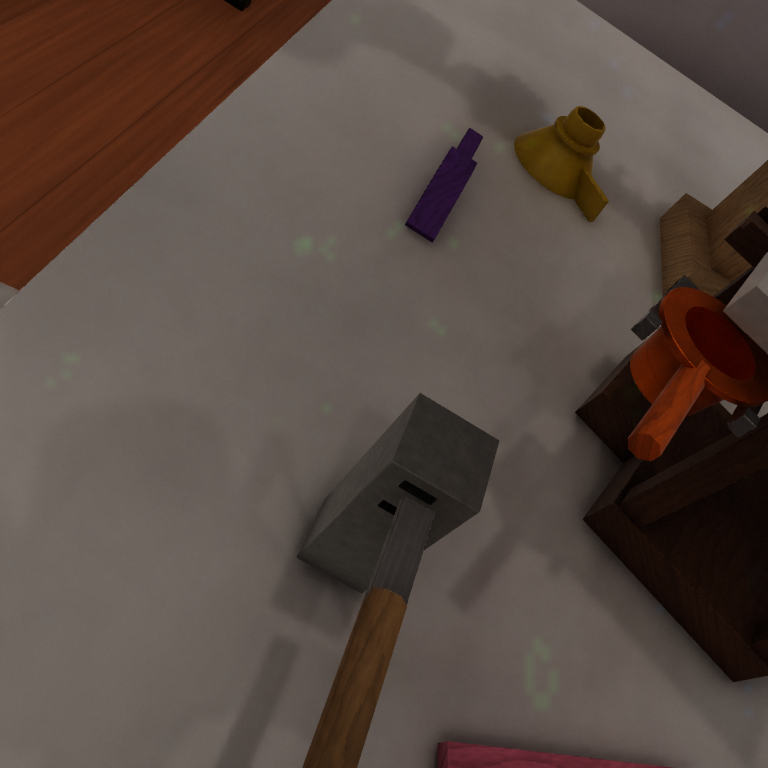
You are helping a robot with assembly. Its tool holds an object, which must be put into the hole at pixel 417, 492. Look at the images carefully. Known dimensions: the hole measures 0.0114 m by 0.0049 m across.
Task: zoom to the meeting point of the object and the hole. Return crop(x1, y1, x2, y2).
crop(310, 460, 530, 680)
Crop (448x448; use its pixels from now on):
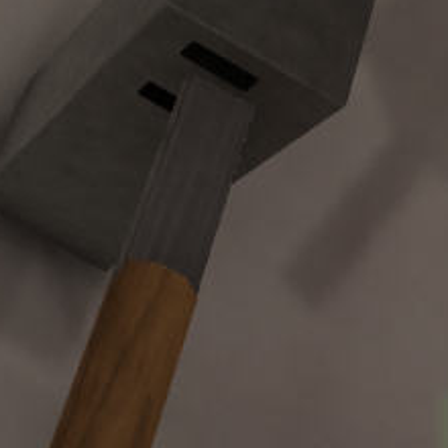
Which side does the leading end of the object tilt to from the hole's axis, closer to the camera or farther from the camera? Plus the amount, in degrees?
0°
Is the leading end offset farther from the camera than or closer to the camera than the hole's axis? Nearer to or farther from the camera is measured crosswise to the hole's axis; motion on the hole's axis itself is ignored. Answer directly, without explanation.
closer
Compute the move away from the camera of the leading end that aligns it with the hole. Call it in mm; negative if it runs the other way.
+6
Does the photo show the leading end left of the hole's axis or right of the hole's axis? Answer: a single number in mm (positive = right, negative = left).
+1
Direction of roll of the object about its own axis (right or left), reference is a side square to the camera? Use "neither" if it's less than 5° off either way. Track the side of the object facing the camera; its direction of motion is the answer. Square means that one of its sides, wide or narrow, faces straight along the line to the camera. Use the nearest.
right
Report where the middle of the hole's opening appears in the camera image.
(219, 66)
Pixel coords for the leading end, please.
(219, 93)
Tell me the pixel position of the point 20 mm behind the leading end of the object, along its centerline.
(175, 223)
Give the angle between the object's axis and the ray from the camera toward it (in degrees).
58
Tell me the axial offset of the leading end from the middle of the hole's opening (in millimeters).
8
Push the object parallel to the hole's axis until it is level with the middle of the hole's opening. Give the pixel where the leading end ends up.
(235, 47)
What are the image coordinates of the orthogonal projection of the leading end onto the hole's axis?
(203, 111)
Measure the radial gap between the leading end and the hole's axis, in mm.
6
